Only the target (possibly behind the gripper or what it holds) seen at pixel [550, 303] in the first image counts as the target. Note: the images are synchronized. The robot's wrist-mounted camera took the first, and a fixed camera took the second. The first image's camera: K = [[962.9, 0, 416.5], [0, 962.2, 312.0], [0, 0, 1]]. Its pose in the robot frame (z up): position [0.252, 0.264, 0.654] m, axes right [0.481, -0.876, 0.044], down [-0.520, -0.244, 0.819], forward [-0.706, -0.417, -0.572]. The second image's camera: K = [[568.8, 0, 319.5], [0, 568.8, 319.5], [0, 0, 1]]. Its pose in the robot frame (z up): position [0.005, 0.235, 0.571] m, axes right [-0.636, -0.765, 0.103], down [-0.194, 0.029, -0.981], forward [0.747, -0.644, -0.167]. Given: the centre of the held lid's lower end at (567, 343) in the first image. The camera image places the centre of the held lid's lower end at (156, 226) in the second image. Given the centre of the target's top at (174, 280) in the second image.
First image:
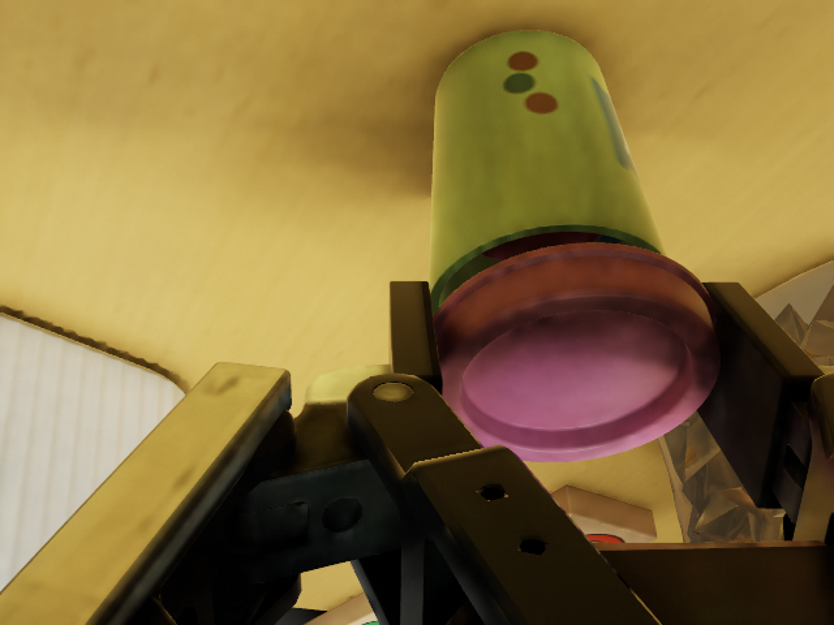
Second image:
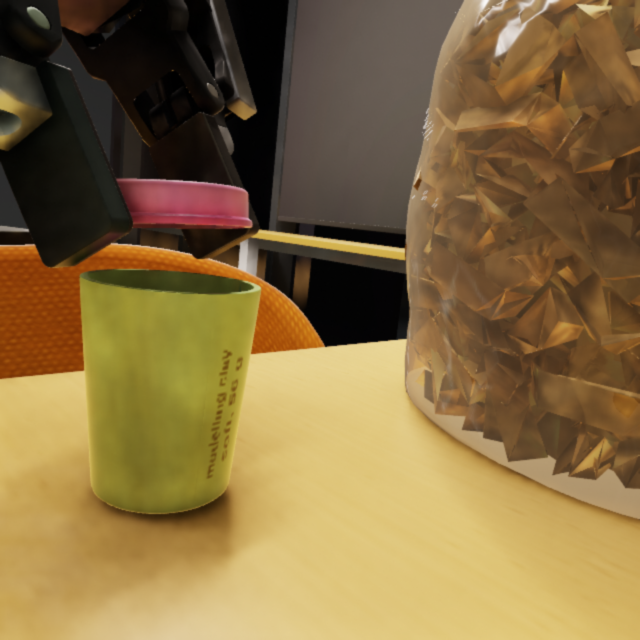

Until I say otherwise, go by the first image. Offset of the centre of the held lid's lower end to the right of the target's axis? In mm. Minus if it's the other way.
2.0
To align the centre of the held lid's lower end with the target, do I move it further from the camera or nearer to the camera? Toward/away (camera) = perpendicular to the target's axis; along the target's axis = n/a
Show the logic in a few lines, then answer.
The first image: leading end at (567, 343), target at (550, 303)
The second image: leading end at (156, 226), target at (174, 280)
Let g be the gap along the axis, d the offset away from the first image's camera, and s the offset to the right in the first image
s ≈ 2.0 mm
In the first image it looks 7.1 mm out along the axis: 0.82 g + 0.57 d = 7.1
In the second image it looks -5.2 mm across the axis (right is positive): 0.92 d + 0.4 s = -5.2
Solving: g = 13.2 mm, d = -6.5 mm
Answer: Further
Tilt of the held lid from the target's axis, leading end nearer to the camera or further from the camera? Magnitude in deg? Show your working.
If it were straight, the held lid would be seen about 58° from end-on
It's seen about 52° from end-on
Its tail end leans 58 - 52 = 6° nearer to the camera, so its leading end points further from the camera
Answer: Further, 6 degrees
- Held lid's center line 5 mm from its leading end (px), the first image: (571, 366)
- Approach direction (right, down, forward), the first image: [-0.04, -0.82, 0.57]
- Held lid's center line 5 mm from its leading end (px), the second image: (156, 206)
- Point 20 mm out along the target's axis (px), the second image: (178, 201)
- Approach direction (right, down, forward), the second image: [-0.10, 0.98, 0.17]
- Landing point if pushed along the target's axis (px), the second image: (154, 276)
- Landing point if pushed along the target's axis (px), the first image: (557, 281)
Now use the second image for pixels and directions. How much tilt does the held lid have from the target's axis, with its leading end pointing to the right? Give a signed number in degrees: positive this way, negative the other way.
5
